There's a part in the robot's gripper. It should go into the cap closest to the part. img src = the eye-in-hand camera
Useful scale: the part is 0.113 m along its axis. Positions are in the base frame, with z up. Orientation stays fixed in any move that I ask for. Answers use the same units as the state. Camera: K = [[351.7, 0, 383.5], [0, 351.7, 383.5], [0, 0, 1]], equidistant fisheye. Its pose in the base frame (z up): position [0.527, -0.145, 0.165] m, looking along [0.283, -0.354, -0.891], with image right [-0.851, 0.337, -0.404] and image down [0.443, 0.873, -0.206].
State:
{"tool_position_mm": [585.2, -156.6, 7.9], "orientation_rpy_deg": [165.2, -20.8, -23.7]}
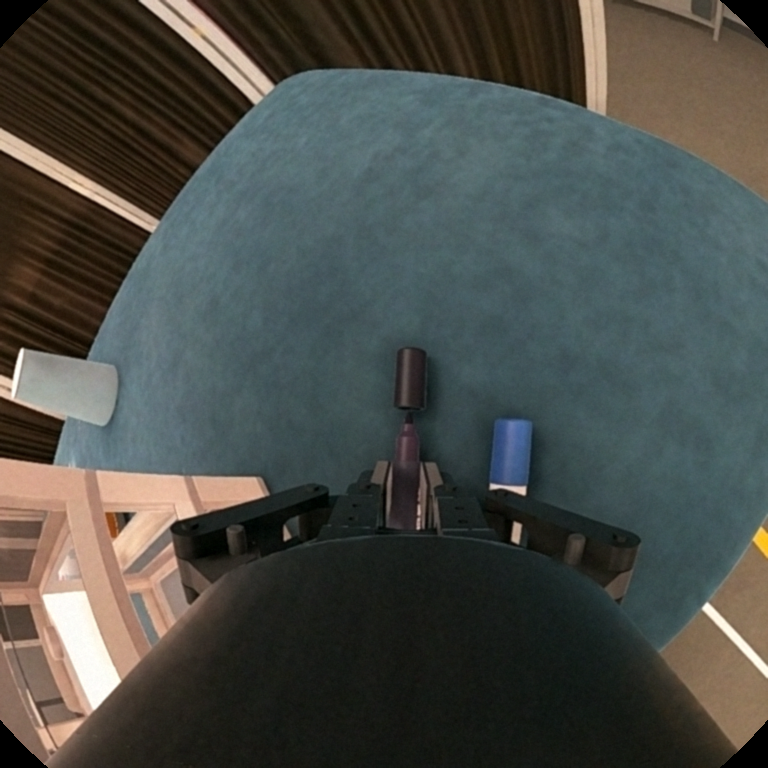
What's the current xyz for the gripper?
[585.2, -156.6, 7.9]
